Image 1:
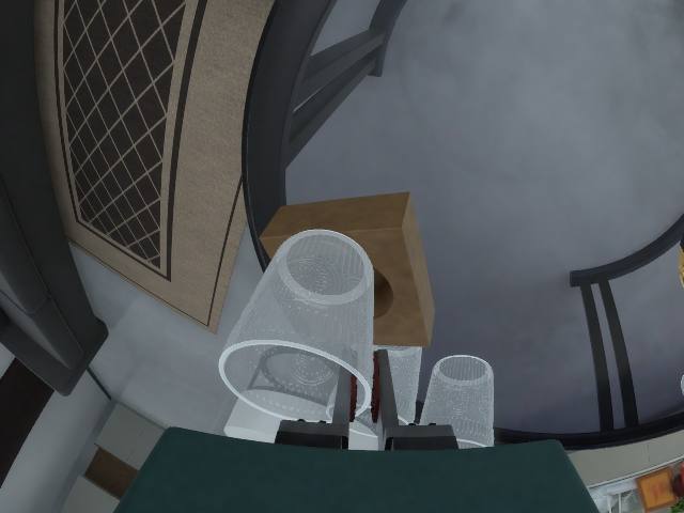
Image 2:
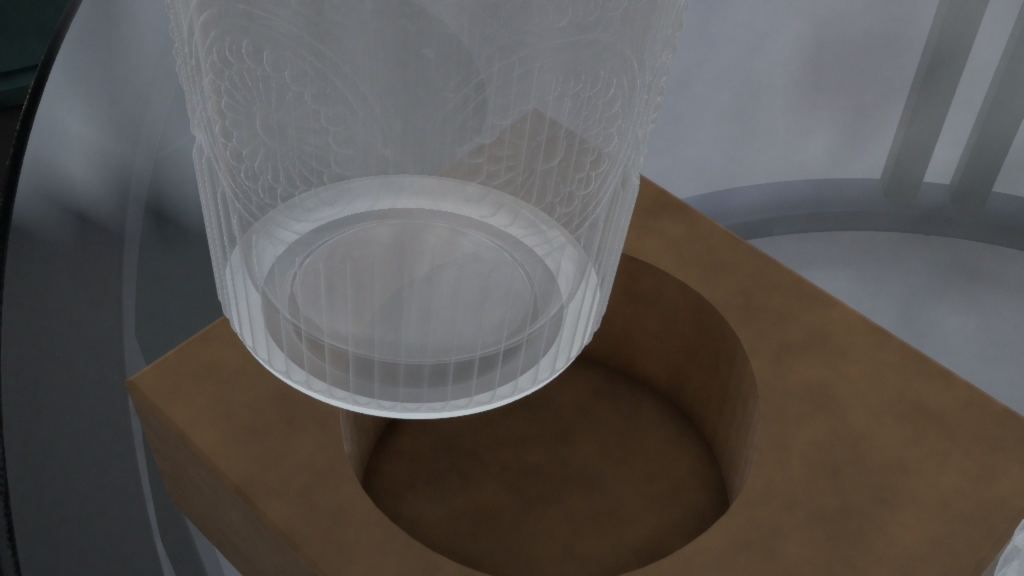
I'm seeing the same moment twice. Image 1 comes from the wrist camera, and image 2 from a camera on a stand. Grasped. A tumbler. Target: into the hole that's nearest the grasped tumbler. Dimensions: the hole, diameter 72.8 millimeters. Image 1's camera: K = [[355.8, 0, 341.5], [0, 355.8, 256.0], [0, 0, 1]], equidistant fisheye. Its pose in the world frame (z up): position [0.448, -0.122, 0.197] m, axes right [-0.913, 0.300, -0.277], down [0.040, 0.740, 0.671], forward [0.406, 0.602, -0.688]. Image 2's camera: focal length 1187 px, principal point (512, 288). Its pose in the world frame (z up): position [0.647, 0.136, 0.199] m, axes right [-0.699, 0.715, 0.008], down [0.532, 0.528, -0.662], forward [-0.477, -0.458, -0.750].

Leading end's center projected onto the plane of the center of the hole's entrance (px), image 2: (415, 314)
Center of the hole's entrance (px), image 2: (549, 391)
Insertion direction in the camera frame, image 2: [-0.01, 0.66, 0.75]

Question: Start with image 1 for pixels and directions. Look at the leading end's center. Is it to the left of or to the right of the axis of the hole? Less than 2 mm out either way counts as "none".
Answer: Left

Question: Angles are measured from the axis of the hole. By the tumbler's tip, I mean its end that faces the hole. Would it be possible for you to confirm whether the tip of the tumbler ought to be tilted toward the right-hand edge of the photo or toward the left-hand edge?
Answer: It ought to be tilted toward the right-hand edge.

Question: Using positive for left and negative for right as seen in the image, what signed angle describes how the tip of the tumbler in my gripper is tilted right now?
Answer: 7°

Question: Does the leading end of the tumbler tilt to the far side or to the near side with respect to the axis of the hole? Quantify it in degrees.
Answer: 8° to the far side

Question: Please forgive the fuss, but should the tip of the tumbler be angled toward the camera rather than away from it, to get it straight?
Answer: Yes
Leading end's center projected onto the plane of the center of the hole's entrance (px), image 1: (326, 261)

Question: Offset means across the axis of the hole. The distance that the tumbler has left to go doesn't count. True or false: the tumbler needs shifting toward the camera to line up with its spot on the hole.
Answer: False

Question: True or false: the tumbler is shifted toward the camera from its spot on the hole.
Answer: True
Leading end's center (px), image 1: (324, 266)
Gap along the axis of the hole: 5.0 mm
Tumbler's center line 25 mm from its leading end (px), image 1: (318, 292)
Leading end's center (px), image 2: (413, 296)
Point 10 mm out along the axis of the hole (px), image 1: (341, 301)
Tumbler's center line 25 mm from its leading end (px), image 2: (419, 181)
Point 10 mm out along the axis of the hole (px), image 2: (551, 356)
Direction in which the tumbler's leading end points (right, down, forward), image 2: [-0.09, 0.77, 0.63]
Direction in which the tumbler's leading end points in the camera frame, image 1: [0.13, -0.62, 0.78]
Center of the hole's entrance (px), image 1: (345, 290)
